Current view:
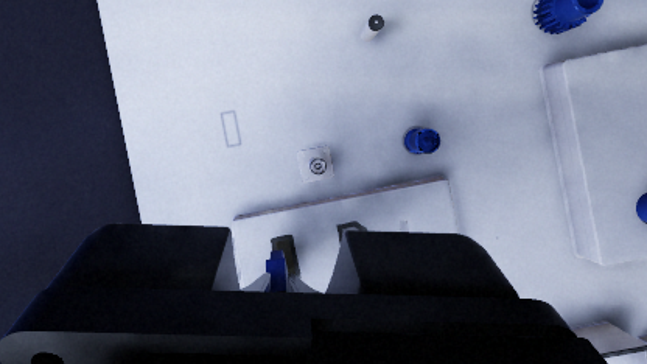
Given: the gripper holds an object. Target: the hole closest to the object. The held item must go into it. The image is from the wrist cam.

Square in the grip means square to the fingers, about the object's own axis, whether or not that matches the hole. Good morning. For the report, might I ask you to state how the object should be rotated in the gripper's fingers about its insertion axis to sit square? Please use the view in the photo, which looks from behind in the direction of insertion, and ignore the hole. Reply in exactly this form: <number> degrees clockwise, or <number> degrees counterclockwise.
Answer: 11.8 degrees clockwise

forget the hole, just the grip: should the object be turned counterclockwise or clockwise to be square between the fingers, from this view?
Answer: clockwise

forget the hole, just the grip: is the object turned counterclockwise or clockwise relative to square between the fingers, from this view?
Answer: counterclockwise

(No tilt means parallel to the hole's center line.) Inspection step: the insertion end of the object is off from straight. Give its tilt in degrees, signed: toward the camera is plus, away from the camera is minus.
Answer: 11.7°

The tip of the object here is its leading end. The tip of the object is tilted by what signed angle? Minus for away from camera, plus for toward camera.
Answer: +11.7°

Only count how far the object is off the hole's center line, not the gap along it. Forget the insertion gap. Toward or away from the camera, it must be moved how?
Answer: Toward the camera

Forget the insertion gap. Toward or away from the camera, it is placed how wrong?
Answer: Too far away from the camera

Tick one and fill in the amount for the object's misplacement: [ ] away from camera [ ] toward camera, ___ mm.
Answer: Away from camera, 2.9 mm

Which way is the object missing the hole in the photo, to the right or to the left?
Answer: It's missing it to the left.

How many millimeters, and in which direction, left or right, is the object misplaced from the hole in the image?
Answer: 2.9 mm, left
